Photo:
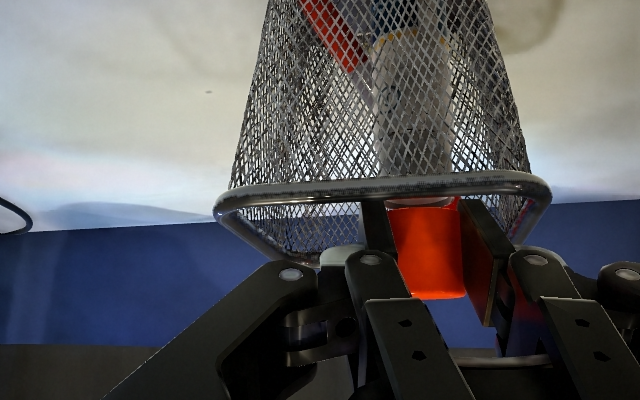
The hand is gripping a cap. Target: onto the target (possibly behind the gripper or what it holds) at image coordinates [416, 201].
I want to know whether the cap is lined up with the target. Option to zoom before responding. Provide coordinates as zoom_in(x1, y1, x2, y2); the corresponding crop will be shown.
zoom_in(350, 160, 510, 320)
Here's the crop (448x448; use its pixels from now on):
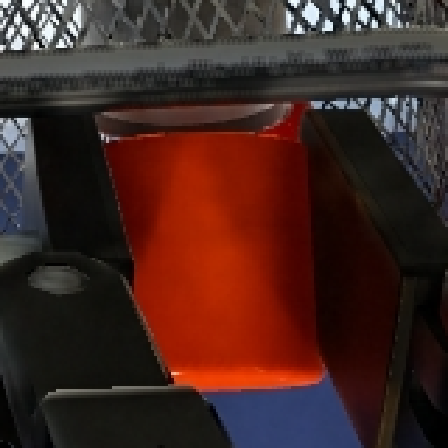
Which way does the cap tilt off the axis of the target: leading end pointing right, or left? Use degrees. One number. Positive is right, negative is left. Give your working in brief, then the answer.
Leading end at [187, 157]
20 mm back along its center line: [196, 336]
If it were straight, that would be at [196, 334]
The difference has a component of 0.4 px left
At about 9.33 px/mm, that's 0.4 / 9.33 = 0.0 mm
Its rear end leans asin(0.0 / 20) = 0° that way
Answer: 0
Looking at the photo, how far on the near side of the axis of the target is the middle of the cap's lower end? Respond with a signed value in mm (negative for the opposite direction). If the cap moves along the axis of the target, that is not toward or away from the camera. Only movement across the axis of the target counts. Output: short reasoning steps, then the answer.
Leading end at [187, 157], target at [186, 115]
Gap along the axis ≈ 5.4 mm
Pushed straight on, it lands at [185, 111]
Its miss has a component of 4.2 px to the near side
Scale that way ≈ 2.56 px/mm
Offset = 4.2 / 2.56 = 1.6 mm
Answer: +1.6
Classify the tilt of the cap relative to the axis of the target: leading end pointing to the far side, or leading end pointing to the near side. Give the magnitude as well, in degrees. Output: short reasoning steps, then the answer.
If it were straight, the cap would be seen about 75° from end-on
It's seen about 79° from end-on
Its rear end leans 79 - 75 = 4° to the far side, so its leading end points to the near side
Answer: near side, 4°
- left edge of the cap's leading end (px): [66, 162]
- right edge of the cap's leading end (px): [311, 152]
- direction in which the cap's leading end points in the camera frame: [0.00, -0.97, 0.23]
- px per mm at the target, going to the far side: 2.5
